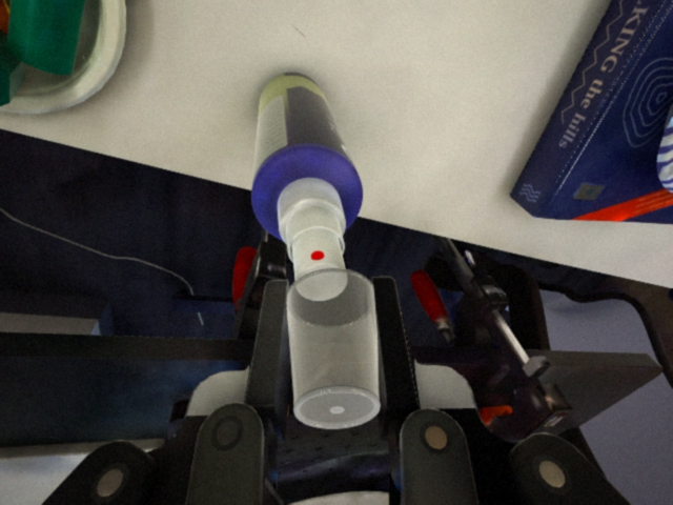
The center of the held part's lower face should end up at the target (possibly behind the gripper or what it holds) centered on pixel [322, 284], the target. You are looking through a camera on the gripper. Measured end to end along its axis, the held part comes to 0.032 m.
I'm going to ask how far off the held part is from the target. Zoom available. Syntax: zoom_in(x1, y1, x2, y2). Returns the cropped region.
zoom_in(200, 190, 480, 470)
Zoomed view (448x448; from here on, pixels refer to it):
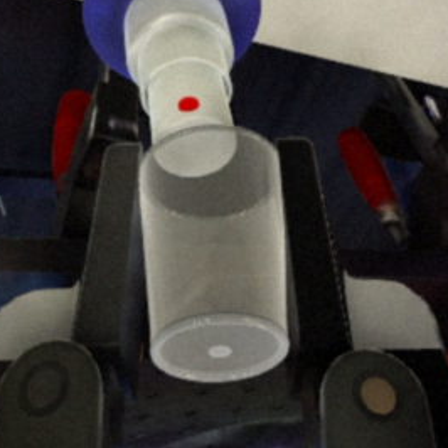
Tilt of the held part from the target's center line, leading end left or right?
right
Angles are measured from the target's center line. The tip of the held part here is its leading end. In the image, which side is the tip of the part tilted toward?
Right
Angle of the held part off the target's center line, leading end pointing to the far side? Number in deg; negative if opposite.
-0.2
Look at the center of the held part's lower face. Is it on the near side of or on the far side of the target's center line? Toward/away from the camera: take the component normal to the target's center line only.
near side
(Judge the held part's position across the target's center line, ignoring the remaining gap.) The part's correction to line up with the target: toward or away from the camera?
Away
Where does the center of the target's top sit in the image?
(195, 150)
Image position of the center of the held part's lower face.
(211, 175)
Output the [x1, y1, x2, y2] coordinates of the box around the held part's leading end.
[138, 123, 282, 219]
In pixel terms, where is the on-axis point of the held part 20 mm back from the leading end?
(216, 276)
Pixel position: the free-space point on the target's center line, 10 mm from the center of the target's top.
(202, 187)
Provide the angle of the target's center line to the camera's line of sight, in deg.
45.9
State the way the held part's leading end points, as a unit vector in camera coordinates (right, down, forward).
[-0.05, -0.66, 0.75]
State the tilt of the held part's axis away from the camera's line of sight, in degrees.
49.3
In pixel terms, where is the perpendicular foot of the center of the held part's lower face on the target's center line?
(204, 201)
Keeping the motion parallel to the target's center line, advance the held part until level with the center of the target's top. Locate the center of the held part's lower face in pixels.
(201, 124)
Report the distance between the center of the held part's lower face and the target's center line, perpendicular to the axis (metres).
0.0073
